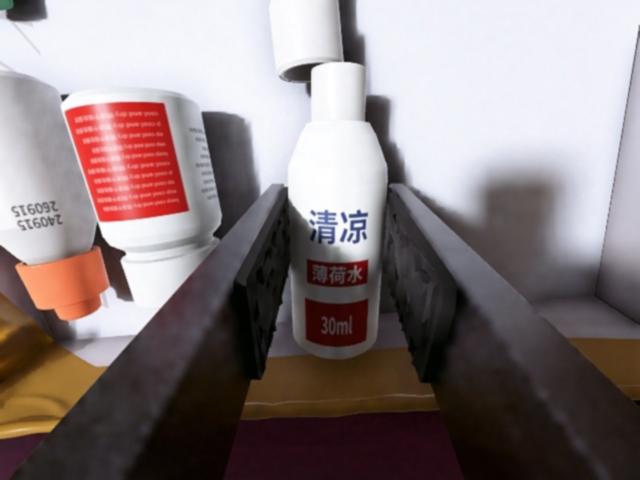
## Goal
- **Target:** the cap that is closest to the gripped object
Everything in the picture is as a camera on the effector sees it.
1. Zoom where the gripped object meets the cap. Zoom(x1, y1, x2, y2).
zoom(200, 0, 470, 270)
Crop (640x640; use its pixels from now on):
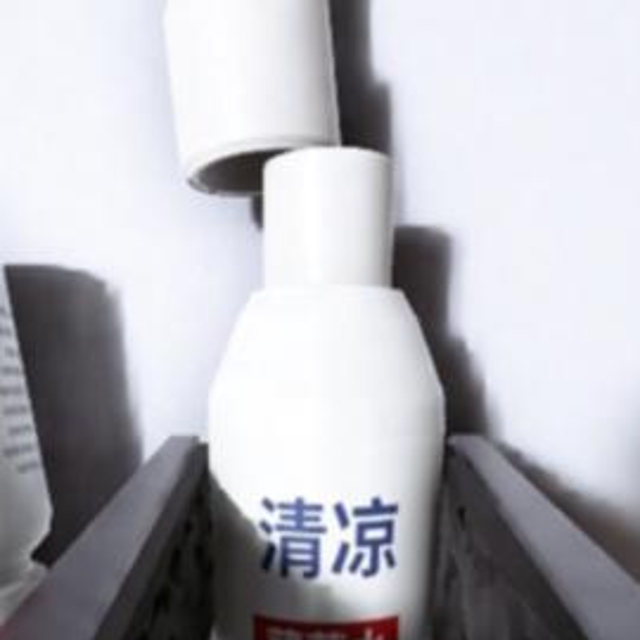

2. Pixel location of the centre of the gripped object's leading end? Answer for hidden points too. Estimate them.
[329, 165]

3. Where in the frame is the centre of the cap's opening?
[262, 174]

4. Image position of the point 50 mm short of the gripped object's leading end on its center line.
[322, 597]

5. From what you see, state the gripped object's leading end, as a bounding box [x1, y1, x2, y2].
[263, 145, 395, 183]

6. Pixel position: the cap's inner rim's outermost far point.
[266, 191]

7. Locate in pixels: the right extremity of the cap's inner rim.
[325, 166]

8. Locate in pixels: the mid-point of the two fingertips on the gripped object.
[322, 520]

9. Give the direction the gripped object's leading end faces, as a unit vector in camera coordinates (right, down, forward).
[0.00, -0.96, -0.29]

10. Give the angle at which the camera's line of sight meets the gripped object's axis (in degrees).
76 deg

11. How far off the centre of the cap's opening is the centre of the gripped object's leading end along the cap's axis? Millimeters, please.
1.3 mm

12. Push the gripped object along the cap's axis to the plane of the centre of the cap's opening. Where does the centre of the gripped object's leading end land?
[328, 152]

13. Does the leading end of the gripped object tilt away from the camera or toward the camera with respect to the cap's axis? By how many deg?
Toward, 1 deg

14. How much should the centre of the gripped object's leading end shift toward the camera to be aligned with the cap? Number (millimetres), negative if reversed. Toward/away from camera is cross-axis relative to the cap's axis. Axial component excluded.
-4.6

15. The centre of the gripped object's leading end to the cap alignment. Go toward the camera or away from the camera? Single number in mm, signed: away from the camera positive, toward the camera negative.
4.6
